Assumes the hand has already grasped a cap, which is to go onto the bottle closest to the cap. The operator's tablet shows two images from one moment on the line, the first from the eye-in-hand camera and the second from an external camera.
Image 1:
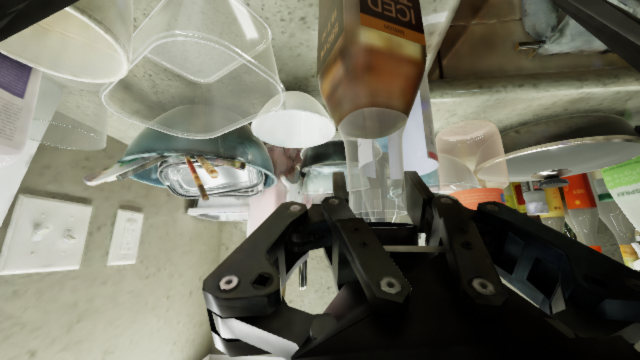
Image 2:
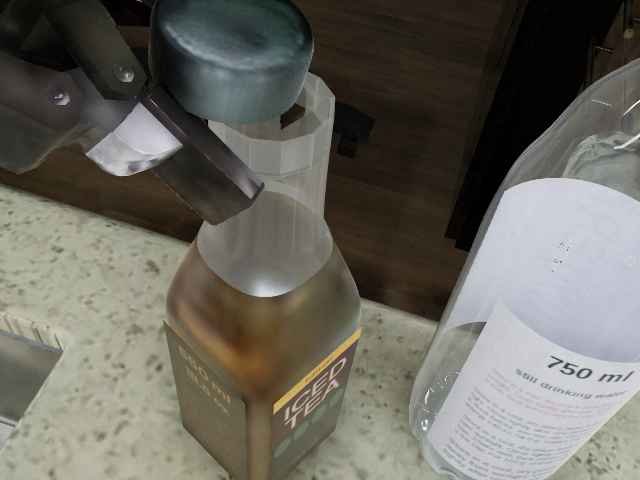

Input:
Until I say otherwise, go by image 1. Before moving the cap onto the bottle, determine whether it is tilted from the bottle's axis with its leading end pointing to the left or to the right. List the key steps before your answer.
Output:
Leading end at (379, 224)
10 mm back along its center line: (379, 242)
If it were straight, that would be at (380, 242)
The difference has a component of 0.7 px to the left
At about 1.83 px/mm, that's 0.7 / 1.83 = 0.4 mm
Its back end leans asin(0.4 / 10) = 2° that way, so its leading end points to the right
=> Right
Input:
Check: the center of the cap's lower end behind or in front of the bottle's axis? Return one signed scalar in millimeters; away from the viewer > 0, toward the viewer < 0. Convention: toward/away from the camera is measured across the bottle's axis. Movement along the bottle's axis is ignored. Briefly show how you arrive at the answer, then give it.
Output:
Image 1: leading end at (379, 224), bottle at (378, 214)
Image 2: leading end at (226, 69), bottle at (272, 101)
Let g be the gap along the axis, d the offset away from image 1's camera, and s the offset to the right in image 1
s ≈ 0.5 mm
In image 1 it looks 5.6 mm out along the axis: 0.99 g + 0.13 d = 5.6
In image 2 it looks -12.5 mm across the axis (right is positive): 0.98 d + 0.22 s = -12.5
Solving: g = 7.3 mm, d = -12.9 mm
=> -12.9
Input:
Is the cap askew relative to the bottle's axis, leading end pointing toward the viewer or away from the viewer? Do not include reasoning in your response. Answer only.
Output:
Toward
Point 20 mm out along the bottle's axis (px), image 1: (380, 247)
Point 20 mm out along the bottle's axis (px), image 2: (274, 38)
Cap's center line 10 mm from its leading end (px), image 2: (232, 39)
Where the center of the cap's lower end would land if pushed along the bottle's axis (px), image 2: (227, 91)
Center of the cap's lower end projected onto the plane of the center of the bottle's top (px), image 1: (378, 211)
